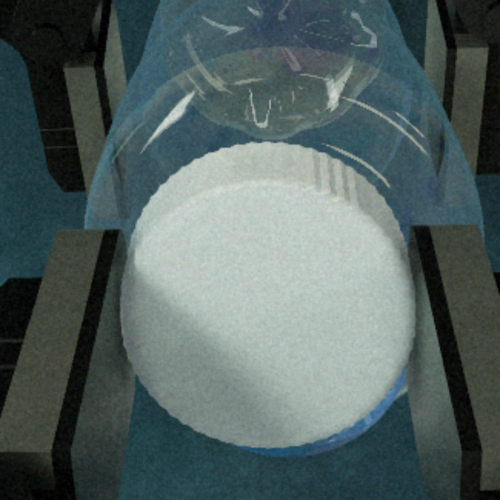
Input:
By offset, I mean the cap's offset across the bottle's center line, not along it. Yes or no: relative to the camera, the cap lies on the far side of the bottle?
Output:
No
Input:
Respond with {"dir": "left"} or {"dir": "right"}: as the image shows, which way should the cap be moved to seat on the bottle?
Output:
{"dir": "right"}
